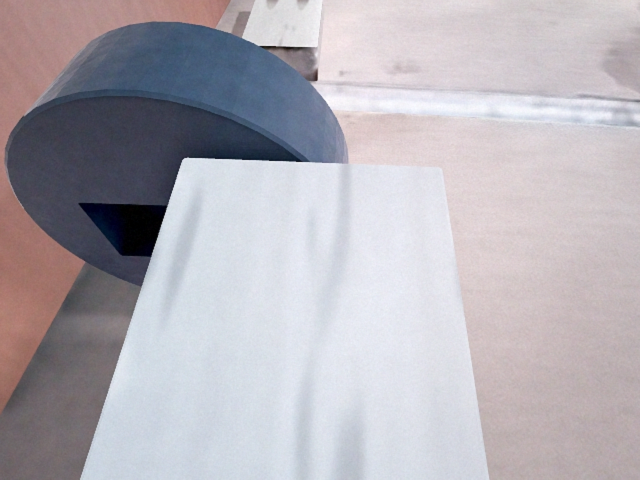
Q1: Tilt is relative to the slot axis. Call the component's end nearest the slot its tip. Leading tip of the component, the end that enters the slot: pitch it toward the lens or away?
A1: Away
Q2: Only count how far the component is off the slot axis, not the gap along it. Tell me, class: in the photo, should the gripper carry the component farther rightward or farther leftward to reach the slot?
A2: It should carry it farther leftward.
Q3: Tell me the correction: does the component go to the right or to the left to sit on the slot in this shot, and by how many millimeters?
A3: To the left, 23 millimeters
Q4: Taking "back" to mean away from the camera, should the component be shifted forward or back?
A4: back
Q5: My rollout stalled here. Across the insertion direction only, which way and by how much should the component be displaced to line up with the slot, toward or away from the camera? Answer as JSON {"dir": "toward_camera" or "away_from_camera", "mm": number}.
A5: {"dir": "away_from_camera", "mm": 26}
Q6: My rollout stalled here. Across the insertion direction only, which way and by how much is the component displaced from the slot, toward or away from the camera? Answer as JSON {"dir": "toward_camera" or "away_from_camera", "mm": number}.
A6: {"dir": "toward_camera", "mm": 26}
